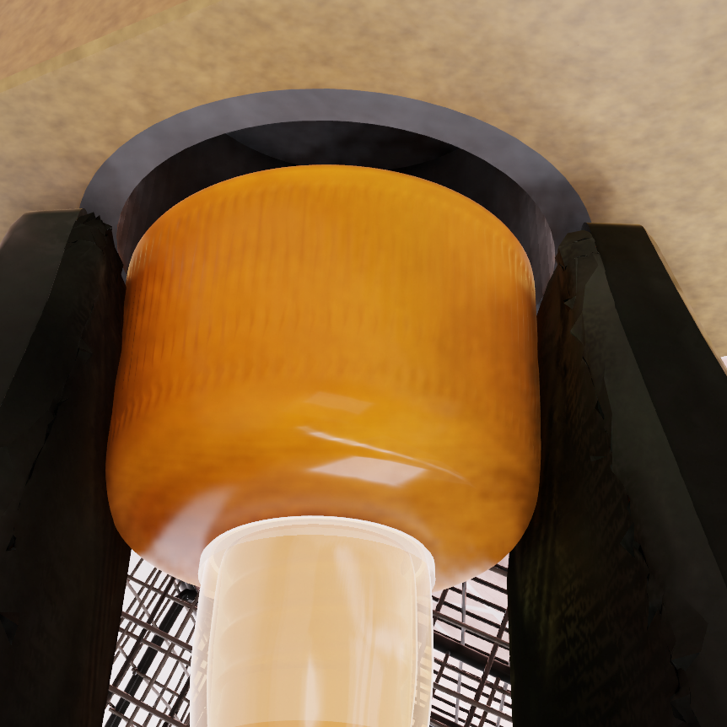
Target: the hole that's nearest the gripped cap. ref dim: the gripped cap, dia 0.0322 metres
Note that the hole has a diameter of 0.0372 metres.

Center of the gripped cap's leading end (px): (331, 288)
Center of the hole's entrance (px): (334, 266)
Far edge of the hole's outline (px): (327, 371)
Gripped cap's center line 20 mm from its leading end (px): (317, 527)
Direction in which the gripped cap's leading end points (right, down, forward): [0.04, -0.75, 0.66]
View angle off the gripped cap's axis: 54°
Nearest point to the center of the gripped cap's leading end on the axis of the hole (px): (331, 310)
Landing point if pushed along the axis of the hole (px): (334, 243)
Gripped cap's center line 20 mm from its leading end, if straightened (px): (315, 532)
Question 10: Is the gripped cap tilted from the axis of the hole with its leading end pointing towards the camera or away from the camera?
Away
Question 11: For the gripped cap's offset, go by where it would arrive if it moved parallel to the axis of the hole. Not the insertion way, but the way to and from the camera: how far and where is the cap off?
3.4 mm too close to the camera
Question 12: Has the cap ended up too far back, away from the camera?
No
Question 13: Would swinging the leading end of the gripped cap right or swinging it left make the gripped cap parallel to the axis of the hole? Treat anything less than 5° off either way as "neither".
neither
